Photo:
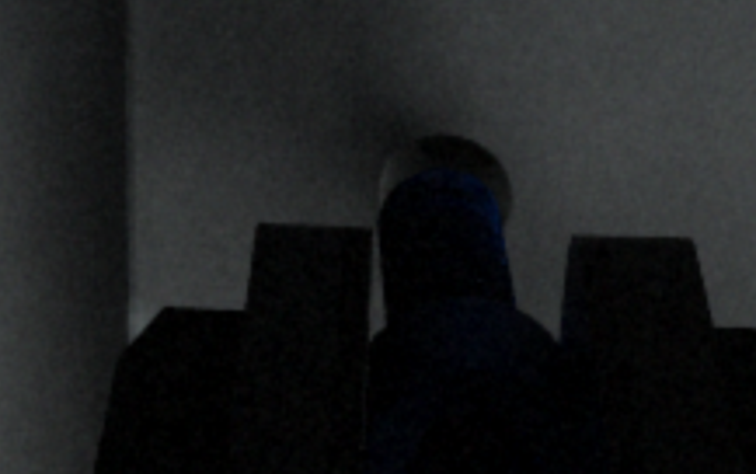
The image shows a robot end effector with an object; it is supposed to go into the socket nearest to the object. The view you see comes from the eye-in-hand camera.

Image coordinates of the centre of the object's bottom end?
(438, 220)
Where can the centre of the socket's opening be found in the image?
(445, 195)
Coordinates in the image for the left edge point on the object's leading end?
(377, 211)
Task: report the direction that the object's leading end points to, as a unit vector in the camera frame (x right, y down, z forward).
[-0.02, -0.45, 0.89]
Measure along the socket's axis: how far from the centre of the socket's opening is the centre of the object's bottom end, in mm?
5 mm
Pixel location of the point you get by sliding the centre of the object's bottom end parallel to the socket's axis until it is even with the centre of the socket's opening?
(445, 190)
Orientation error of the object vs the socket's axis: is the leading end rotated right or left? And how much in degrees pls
left, 10°
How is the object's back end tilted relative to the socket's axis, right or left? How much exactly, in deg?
right, 10°
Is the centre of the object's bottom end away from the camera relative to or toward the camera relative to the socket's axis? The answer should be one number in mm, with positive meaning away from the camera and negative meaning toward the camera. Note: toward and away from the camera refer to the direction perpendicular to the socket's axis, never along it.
0
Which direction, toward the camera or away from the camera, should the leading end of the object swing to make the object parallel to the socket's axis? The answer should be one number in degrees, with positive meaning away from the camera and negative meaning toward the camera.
0
